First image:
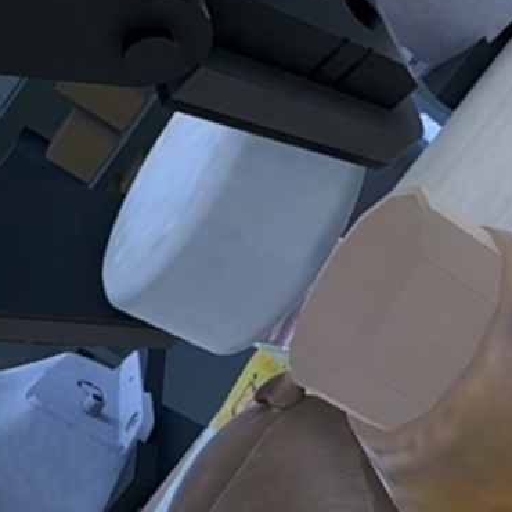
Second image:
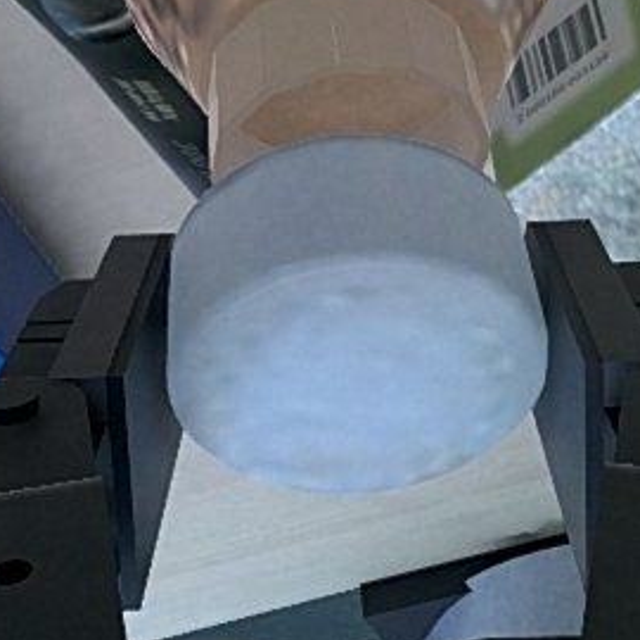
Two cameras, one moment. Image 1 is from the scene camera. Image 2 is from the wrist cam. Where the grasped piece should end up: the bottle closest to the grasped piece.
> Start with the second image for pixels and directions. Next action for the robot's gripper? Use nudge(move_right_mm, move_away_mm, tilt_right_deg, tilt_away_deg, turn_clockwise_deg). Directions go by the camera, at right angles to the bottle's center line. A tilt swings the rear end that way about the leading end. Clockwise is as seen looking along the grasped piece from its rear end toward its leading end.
nudge(1.8, 0.1, 0, 5, 0)
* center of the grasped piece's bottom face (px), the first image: (284, 225)
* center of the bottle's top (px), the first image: (355, 281)
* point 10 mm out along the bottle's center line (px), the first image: (299, 246)
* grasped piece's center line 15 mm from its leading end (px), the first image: (190, 172)
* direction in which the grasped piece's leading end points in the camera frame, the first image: [0.76, 0.48, 0.45]
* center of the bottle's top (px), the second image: (351, 163)
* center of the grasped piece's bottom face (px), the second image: (346, 260)
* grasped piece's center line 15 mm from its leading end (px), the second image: (358, 373)
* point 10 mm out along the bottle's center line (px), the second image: (359, 231)
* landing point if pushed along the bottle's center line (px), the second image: (336, 164)
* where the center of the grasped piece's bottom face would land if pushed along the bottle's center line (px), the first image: (362, 275)
